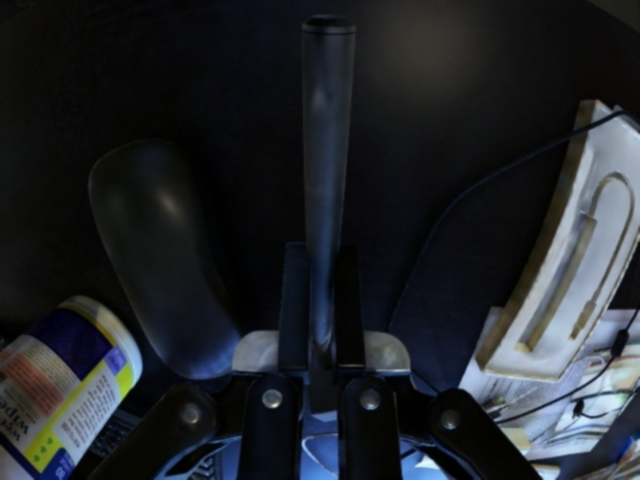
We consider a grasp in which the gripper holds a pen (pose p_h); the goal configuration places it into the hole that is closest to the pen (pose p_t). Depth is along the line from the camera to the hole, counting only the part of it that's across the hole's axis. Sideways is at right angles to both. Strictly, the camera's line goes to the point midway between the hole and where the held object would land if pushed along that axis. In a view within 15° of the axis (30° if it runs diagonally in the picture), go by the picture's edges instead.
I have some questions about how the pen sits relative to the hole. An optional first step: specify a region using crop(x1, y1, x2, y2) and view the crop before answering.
crop(280, 320, 380, 420)
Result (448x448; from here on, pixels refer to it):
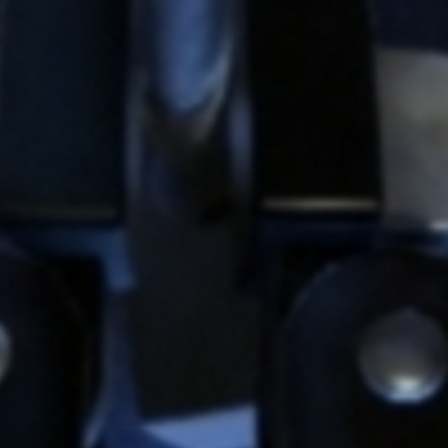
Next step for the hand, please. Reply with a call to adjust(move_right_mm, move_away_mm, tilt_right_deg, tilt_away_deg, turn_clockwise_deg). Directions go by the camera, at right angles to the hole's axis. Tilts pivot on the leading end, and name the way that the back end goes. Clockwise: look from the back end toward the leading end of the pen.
adjust(0.7, -3.3, -11, -1, 0)
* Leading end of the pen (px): (177, 145)
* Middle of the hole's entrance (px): (200, 175)
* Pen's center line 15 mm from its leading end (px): (179, 88)
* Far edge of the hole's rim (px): (178, 132)
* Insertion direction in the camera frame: [0.15, 0.60, 0.79]
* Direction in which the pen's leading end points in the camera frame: [-0.01, 0.68, 0.74]
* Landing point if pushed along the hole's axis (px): (181, 153)
